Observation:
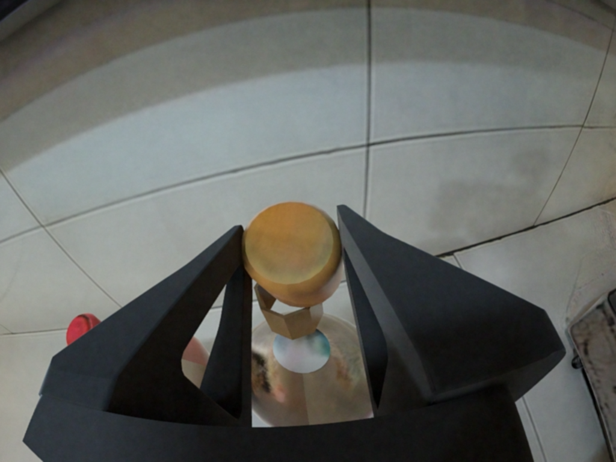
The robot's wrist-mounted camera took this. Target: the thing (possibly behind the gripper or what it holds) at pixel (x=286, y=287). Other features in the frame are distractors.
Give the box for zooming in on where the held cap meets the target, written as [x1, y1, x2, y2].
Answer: [180, 160, 390, 370]
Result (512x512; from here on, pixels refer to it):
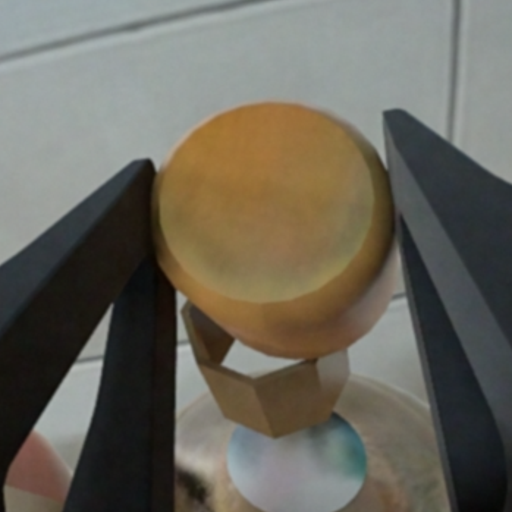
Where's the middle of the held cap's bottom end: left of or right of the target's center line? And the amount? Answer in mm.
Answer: Right, 8.2 mm
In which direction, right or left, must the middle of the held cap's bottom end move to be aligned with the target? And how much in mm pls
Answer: Left, 8.2 mm
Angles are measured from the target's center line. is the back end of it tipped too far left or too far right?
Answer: left
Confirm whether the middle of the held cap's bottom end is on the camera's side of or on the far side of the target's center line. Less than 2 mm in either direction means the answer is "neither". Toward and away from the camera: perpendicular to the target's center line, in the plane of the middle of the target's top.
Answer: Far side
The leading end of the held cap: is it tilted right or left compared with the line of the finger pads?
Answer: Left
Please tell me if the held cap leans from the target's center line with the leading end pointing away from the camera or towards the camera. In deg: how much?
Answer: Away, 16.3°
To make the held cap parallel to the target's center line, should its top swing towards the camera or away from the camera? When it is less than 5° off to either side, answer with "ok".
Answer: Away
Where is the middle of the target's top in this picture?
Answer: (259, 311)
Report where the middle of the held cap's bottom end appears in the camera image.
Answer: (297, 261)
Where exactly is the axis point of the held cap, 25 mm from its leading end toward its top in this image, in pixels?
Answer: (279, 206)
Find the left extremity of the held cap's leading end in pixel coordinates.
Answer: (199, 286)
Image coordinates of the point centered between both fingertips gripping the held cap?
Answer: (271, 172)
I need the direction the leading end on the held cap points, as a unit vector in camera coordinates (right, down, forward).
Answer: [0.08, 0.41, 0.91]
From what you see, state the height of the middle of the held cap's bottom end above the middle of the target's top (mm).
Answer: 7.6 mm
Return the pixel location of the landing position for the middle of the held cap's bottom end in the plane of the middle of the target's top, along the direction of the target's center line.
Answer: (302, 285)
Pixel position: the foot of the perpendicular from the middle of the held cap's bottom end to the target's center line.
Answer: (252, 288)
